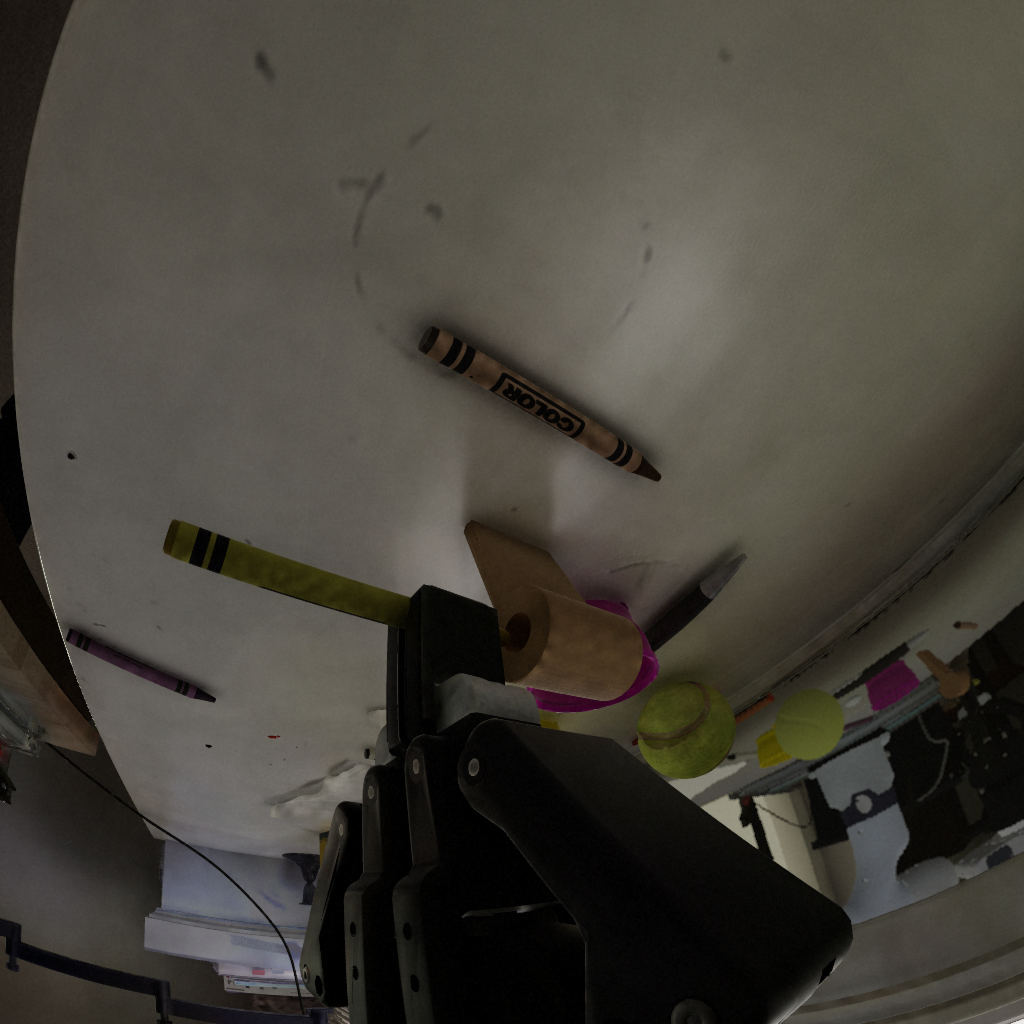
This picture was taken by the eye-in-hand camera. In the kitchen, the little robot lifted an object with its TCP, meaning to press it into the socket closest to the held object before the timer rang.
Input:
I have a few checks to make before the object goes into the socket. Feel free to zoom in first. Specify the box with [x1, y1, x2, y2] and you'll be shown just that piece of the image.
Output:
[450, 590, 560, 700]
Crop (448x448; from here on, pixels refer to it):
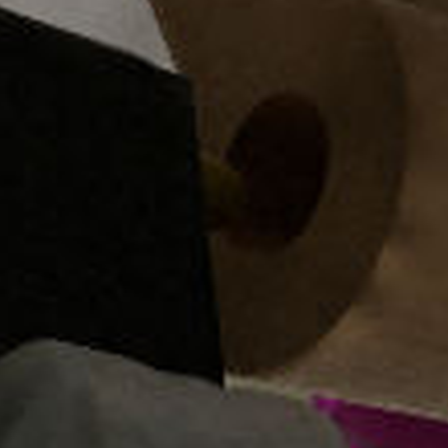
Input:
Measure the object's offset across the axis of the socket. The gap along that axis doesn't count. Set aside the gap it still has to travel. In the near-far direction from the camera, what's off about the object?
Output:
It's too far from the camera.
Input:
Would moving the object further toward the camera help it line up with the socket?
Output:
Yes
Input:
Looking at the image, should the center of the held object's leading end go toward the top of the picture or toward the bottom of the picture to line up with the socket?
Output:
up
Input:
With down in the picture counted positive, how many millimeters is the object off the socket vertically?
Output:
2.5 mm
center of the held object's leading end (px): [227, 201]
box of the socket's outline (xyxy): [218, 90, 328, 260]
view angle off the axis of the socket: 54 degrees
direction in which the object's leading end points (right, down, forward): [0.78, 0.33, 0.53]
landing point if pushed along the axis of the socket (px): [239, 204]
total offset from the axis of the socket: 3.6 mm
